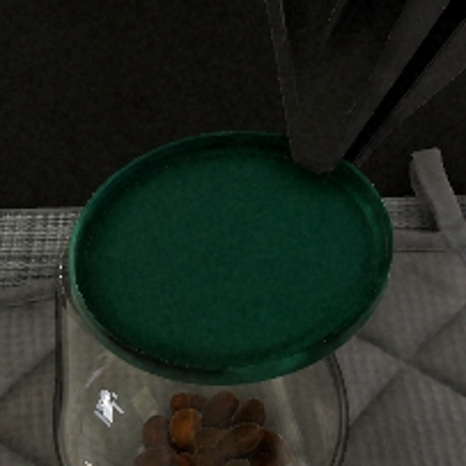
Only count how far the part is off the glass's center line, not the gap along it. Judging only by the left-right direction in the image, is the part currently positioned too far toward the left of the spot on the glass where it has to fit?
No
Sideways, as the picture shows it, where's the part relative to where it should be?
Too far right
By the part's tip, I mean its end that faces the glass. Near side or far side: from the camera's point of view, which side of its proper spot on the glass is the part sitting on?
Near side
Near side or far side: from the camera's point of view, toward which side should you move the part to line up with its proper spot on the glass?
Far side
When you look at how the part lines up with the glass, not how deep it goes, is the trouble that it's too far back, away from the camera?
No
